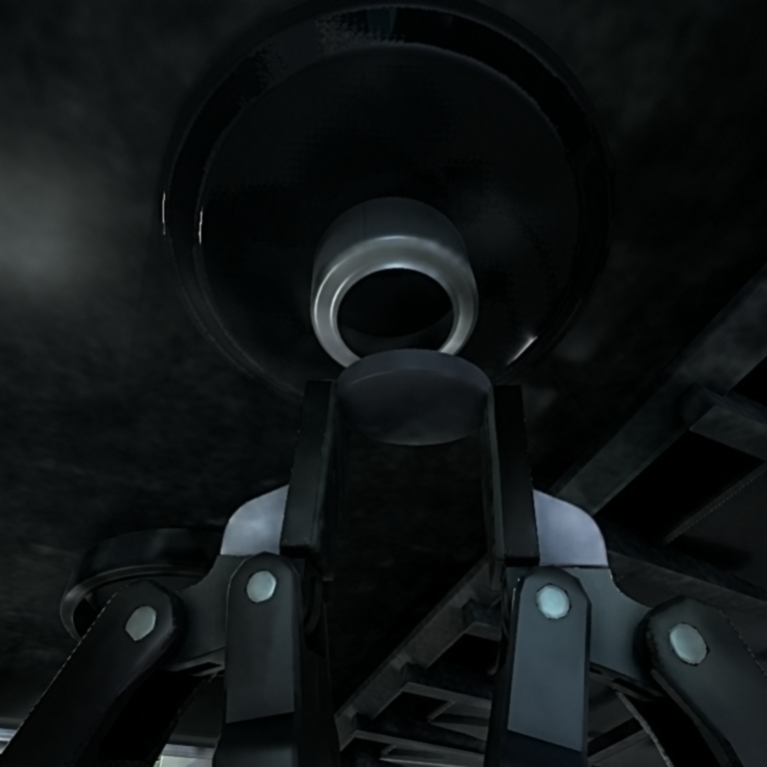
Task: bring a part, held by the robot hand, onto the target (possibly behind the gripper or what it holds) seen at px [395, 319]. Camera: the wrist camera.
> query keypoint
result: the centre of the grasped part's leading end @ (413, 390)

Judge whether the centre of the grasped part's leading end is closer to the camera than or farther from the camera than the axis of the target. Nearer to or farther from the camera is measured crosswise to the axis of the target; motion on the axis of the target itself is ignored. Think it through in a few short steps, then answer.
Leading end at (413, 390), target at (395, 319)
Gap along the axis ≈ 27.0 mm
Pushed straight on, it lands at (404, 324)
Its miss has a component of 6.1 px farther from the camera
Scale that way ≈ 3.22 px/mm
Offset = 6.1 / 3.22 = 1.9 mm
=> Farther
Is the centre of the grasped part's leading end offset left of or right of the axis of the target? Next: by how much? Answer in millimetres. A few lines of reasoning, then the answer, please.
Leading end at (413, 390), target at (395, 319)
Gap along the axis ≈ 27.0 mm
Pushed straight on, it lands at (404, 324)
Its miss has a component of 7.7 px right
Scale that way ≈ 3.82 px/mm
Offset = 7.7 / 3.82 = 2.0 mm
=> Right, 2.0 mm
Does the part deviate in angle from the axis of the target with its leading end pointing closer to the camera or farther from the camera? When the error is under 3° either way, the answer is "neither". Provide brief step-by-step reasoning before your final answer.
If it were straight, the part would be seen about 40° from end-on
It's seen about 60° from end-on
Its tail end leans 60 - 40 = 20° farther from the camera, so its leading end points closer to the camera
=> Closer
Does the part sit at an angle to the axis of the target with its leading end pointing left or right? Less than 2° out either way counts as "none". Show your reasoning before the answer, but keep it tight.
Leading end at (413, 390)
10 mm back along its center line: (412, 431)
If it were straight, that would be at (417, 421)
The difference has a component of 5.9 px left
At about 4.72 px/mm, that's 5.9 / 4.72 = 1.3 mm
Its tail end leans asin(1.3 / 10) = 7° that way, so its leading end points right
=> Right
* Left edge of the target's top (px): (334, 327)
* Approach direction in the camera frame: [-0.04, -0.63, 0.77]
